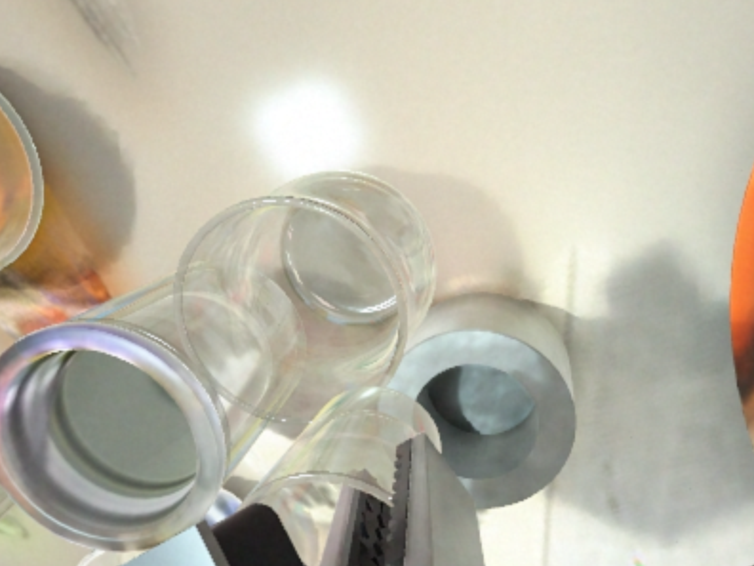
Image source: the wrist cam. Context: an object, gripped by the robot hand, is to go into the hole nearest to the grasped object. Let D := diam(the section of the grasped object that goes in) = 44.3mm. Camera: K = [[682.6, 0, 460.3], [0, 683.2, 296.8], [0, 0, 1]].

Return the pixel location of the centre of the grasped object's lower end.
[377, 442]
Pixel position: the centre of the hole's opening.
[474, 423]
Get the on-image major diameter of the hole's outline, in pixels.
127
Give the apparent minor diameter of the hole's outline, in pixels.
114
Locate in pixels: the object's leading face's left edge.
[315, 424]
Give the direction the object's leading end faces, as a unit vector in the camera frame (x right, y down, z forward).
[0.07, -0.30, 0.95]
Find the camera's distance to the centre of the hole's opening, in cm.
24.6 cm
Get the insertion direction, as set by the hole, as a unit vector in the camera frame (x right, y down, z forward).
[0.10, -0.29, 0.95]
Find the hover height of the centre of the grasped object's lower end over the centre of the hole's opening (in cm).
3.92
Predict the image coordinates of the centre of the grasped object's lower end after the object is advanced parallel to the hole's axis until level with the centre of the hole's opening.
[402, 387]
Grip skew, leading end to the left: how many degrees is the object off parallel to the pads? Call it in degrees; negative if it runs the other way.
-3.0
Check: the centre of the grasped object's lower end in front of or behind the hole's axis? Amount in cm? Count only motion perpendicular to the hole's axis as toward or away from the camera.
0.51 cm in front
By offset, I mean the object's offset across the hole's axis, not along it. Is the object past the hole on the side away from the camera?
No
